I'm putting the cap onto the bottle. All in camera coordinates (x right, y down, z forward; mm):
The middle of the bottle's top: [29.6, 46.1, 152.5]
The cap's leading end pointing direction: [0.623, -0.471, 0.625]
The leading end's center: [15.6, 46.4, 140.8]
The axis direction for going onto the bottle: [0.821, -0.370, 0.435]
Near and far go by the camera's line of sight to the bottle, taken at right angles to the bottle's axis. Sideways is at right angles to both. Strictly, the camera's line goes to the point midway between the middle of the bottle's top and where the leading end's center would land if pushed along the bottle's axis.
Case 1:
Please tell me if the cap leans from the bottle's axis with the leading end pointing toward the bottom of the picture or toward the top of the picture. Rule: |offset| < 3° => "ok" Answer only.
Up
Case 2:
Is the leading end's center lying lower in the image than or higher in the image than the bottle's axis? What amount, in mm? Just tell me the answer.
3.3 mm higher
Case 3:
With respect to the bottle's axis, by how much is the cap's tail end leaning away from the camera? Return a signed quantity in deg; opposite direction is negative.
-9
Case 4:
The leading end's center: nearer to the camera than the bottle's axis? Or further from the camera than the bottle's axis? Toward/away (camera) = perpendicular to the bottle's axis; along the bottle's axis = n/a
Nearer
